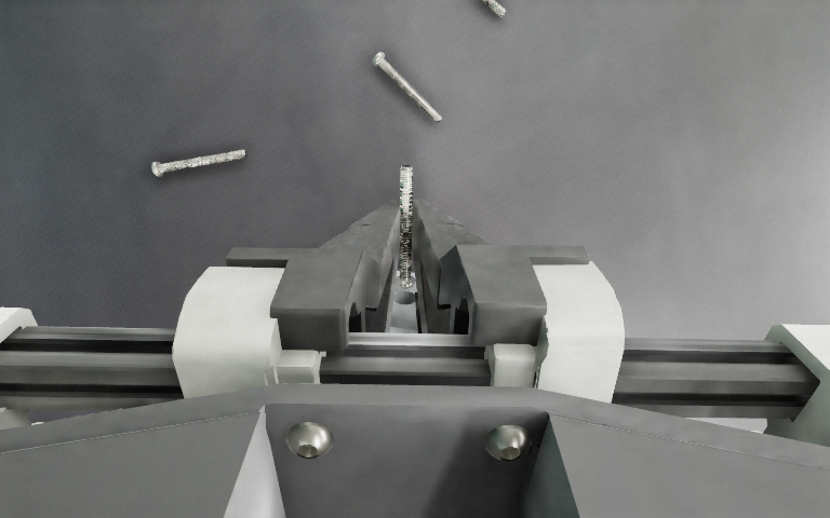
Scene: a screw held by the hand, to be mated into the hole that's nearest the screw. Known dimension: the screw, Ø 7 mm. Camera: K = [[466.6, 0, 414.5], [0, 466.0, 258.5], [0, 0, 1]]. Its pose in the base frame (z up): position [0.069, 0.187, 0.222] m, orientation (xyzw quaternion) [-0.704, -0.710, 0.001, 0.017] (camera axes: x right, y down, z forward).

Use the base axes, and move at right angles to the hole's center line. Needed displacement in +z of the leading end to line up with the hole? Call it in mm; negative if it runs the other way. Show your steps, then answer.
Move right ≈ -0.1 mm, along [0.00, 1.00, 0.00]
Move away from the camera ≈ -4.0 mm, along [-0.50, 0.00, -0.87]
z: -0.1 × 0.0 + -4.0 × -0.87 = 3.5 mm
=> 3.5

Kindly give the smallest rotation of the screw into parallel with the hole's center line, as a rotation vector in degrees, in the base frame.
[0, 1, 0]

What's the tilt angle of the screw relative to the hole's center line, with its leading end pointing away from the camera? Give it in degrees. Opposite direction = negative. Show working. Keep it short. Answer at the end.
If it were straight, the screw would be seen about 58° from end-on
It's seen about 60° from end-on
Its back end leans 60 - 58 = 2° away from the camera, so its leading end points toward the camera
=> -2

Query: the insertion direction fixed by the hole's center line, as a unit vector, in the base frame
[0.87, 0.00, -0.50]

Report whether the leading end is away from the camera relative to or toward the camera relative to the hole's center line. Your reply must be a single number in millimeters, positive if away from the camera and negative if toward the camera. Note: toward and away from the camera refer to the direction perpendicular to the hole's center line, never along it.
4.0

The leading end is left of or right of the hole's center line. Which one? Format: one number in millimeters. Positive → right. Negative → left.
0.1

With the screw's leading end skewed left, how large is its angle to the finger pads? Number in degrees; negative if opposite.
-1
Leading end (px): (405, 286)
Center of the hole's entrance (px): (404, 297)
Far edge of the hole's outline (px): (404, 291)
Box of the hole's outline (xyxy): [392, 291, 417, 304]
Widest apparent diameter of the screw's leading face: 20 px
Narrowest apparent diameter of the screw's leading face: 10 px
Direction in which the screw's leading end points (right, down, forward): [-0.02, 0.89, 0.46]
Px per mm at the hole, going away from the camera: 1.6
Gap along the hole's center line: 2.3 mm
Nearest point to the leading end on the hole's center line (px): (404, 292)
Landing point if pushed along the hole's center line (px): (405, 291)
